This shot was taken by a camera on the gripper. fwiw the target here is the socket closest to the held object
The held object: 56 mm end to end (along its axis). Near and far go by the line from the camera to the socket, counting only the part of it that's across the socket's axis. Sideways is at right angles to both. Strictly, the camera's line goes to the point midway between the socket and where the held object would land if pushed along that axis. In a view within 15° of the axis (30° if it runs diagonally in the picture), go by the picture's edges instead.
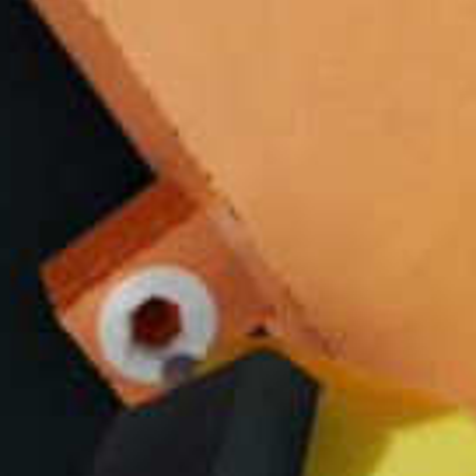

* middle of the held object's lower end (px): (169, 366)
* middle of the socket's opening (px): (157, 325)
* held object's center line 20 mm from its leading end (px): (235, 402)
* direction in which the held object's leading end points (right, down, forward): [-0.40, 0.04, 0.91]
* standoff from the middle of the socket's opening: 2 mm
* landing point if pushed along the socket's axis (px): (166, 360)

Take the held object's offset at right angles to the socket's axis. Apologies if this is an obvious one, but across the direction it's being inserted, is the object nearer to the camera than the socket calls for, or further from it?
further

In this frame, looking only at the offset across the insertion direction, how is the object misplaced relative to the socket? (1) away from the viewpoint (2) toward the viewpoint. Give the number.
1

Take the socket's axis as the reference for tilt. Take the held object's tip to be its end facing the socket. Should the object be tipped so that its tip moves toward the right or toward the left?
Its tip should move toward the right.

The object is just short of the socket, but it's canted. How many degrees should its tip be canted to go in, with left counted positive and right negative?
-12°

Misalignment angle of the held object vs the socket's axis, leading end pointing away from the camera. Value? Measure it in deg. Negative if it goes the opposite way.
6

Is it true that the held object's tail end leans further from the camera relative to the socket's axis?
no
